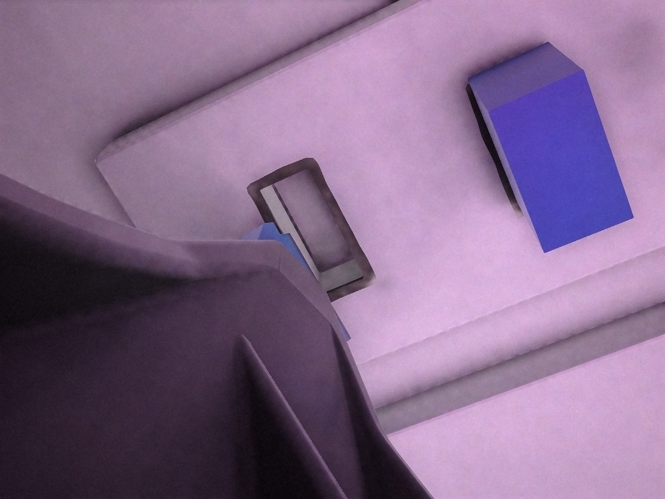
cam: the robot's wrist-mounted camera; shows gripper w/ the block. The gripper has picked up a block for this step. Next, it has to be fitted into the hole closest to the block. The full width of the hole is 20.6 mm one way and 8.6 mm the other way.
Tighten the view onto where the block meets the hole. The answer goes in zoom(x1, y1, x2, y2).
zoom(130, 120, 470, 460)
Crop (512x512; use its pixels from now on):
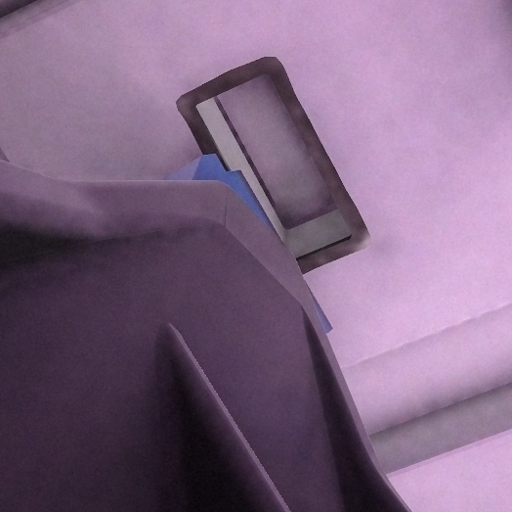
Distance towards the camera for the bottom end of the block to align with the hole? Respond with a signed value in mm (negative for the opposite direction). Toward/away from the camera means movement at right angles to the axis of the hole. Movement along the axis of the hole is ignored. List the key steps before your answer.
Leading end at (260, 264), hole at (275, 173)
Gap along the axis ≈ 6.7 mm
Pushed straight in, it lands at (264, 233)
Its miss has a component of 60.9 px further from the camera
Scale that way ≈ 8.57 px/mm
Offset = 60.9 / 8.57 = 7.1 mm
=> 7.1
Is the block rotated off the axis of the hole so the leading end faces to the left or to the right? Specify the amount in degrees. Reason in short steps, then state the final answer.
Leading end at (260, 264)
10 mm back along its center line: (226, 278)
If it were straight, that would be at (253, 316)
The difference has a component of 31.2 px to the left
At about 10.76 px/mm, that's 31.2 / 10.76 = 2.9 mm
Its tail end leans asin(2.9 / 10) = 17° that way, so its leading end points to the right
=> right, 17°
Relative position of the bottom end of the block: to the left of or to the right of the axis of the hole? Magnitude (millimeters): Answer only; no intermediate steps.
left, 0.4 mm
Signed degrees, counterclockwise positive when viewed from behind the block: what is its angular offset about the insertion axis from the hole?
+9
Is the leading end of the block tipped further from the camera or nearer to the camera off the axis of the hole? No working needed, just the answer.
further
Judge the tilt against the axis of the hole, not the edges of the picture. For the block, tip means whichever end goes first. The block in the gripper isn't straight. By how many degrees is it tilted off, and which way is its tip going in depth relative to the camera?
19°, tip away from the camera
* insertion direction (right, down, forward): [0.03, -0.43, 0.90]
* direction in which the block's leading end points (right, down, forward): [0.27, -0.07, 0.96]
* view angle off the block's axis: 20°
